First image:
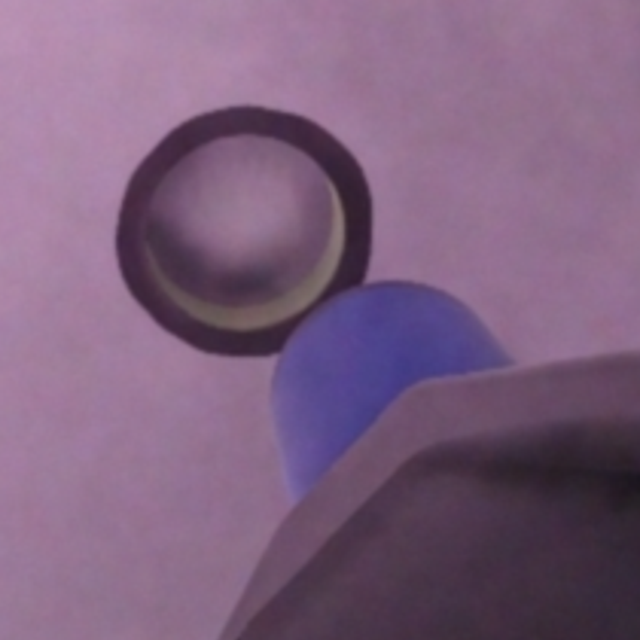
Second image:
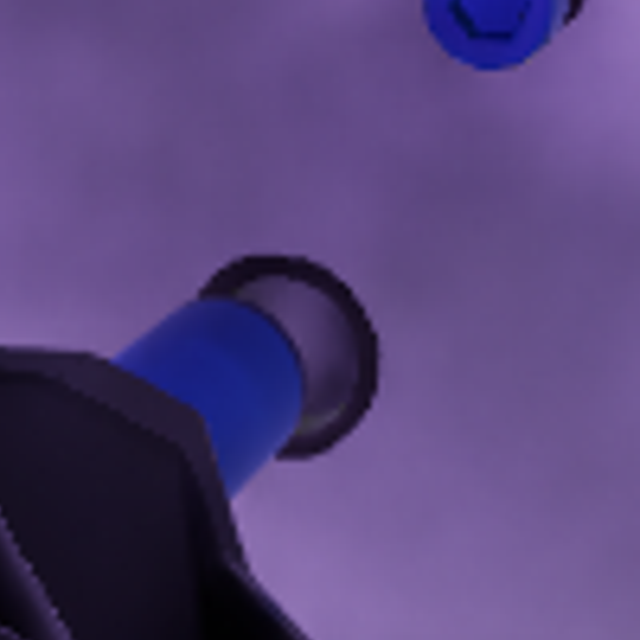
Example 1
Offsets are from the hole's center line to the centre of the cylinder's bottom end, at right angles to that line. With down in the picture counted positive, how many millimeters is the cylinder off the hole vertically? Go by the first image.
4 mm

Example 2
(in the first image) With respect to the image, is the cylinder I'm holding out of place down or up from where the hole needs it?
down

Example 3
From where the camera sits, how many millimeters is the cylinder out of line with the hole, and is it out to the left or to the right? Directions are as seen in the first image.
7 mm, to the right
